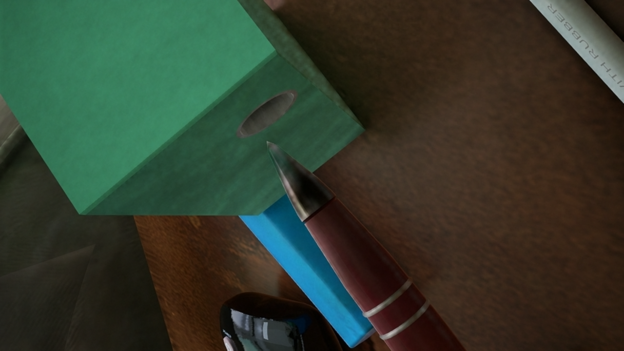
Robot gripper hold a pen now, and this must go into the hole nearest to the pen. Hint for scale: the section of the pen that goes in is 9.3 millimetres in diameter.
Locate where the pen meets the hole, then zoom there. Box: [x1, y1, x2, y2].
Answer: [170, 60, 400, 290]
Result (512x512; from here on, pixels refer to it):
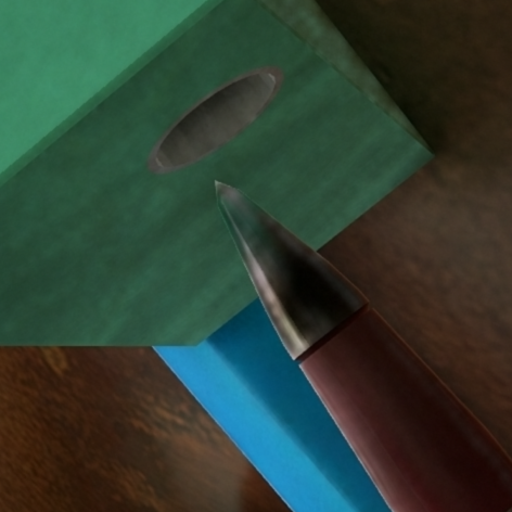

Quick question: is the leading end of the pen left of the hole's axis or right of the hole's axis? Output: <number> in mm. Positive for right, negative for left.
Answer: -3.1

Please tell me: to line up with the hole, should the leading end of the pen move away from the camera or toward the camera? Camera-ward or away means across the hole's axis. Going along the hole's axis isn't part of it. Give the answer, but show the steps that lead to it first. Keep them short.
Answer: Leading end at [214, 180], hole at [216, 121]
Gap along the axis ≈ 2.7 mm
Pushed straight in, it lands at [196, 155]
Its miss has a component of 16.3 px away from the camera
Scale that way ≈ 3.51 px/mm
Offset = 16.3 / 3.51 = 4.6 mm
=> Toward

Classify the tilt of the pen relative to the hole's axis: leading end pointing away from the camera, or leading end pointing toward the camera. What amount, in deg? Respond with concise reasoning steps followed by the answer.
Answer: If it were straight, the pen would be seen about 74° from end-on
It's seen about 81° from end-on
Its tail end leans 81 - 74 = 7° away from the camera, so its leading end points toward the camera
=> 7° toward

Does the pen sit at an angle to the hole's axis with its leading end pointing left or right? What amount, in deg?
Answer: 1° left
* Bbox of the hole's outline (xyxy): [155, 73, 275, 167]
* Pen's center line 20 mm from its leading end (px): [357, 364]
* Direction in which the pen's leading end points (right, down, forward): [-0.61, -0.79, 0.07]
